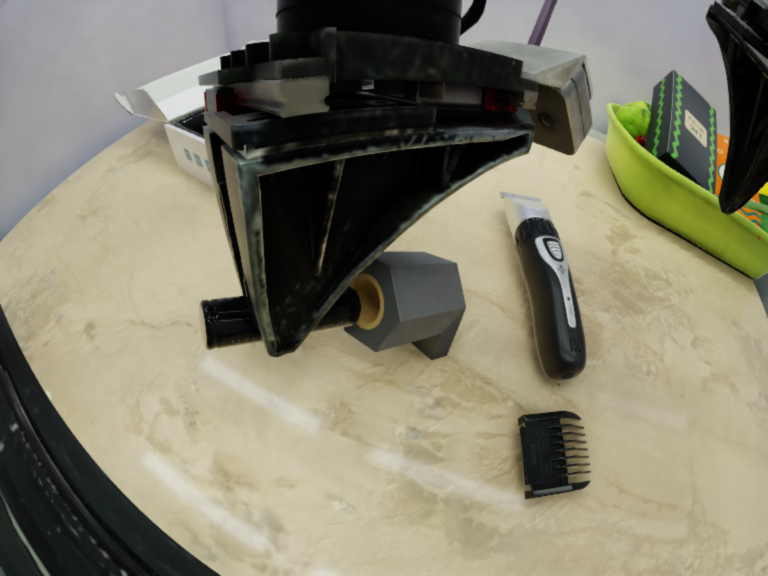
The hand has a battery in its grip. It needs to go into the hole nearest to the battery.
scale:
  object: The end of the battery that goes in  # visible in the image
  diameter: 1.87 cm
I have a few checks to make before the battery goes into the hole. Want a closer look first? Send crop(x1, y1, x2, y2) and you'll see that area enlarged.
crop(160, 200, 400, 440)
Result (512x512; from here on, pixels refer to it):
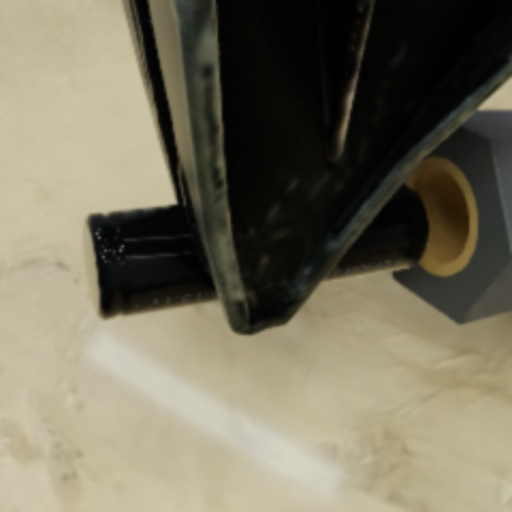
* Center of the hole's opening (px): (436, 216)
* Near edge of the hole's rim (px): (468, 212)
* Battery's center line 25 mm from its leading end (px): (302, 237)
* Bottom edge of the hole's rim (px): (443, 264)
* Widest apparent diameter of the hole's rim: 96 px
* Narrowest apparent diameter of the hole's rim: 61 px
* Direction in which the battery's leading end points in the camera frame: [0.76, -0.08, 0.64]
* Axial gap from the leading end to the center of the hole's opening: 0.0028 m
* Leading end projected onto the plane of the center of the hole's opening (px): (419, 222)
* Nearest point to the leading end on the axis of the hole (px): (426, 218)
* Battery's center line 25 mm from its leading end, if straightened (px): (306, 237)

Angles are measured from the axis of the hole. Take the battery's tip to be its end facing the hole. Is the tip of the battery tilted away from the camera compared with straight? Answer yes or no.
no

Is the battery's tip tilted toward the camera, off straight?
Yes.

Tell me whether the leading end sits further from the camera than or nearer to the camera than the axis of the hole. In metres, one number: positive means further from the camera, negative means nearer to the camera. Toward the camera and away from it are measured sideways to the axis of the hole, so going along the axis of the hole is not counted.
0.0062

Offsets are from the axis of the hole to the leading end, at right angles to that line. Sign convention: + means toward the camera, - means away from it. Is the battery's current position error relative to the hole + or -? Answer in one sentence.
The error is -.
